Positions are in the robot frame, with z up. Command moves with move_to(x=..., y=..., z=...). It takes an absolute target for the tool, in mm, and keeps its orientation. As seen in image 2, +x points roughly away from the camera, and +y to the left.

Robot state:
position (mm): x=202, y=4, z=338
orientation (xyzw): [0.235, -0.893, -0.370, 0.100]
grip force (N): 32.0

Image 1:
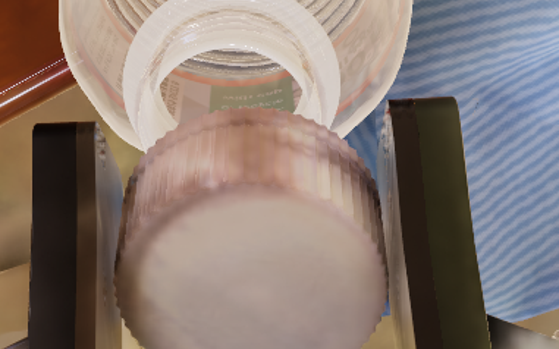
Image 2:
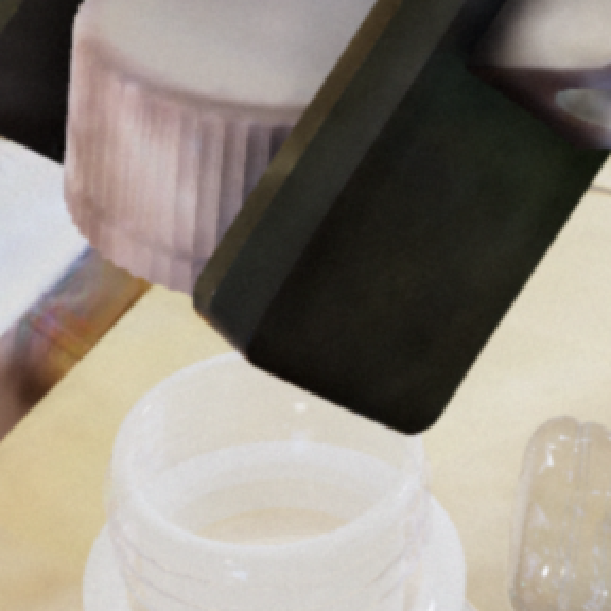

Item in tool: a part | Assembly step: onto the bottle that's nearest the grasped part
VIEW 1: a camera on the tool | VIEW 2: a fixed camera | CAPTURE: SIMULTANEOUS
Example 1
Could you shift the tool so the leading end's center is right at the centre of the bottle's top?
move_to(x=198, y=5, z=317)

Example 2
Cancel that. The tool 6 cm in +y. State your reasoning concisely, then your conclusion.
Now at x=202, y=4, z=338
Move by x=0, y=60, z=0
x: 202 + 0 = 202
y: 4 + 60 = 64
z: 338 + 0 = 338
Final answer: move_to(x=202, y=64, z=338)
